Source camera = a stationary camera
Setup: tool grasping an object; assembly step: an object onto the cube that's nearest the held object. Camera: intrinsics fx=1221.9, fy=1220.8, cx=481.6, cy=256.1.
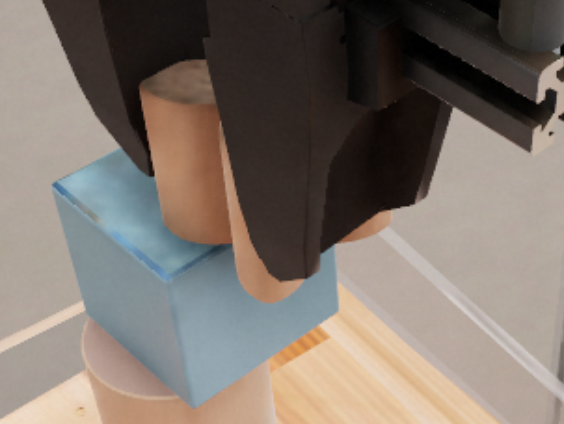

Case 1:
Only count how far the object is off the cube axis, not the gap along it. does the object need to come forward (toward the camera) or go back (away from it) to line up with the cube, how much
back, 11.3 mm

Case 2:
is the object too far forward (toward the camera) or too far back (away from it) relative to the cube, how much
too far forward, 11.3 mm

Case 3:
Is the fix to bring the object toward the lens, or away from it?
Away from the lens, 11.3 mm.

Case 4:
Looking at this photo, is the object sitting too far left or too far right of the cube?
It's sitting too far right.

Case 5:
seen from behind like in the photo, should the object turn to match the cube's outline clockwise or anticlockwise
clockwise

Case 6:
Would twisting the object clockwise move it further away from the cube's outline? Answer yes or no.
No
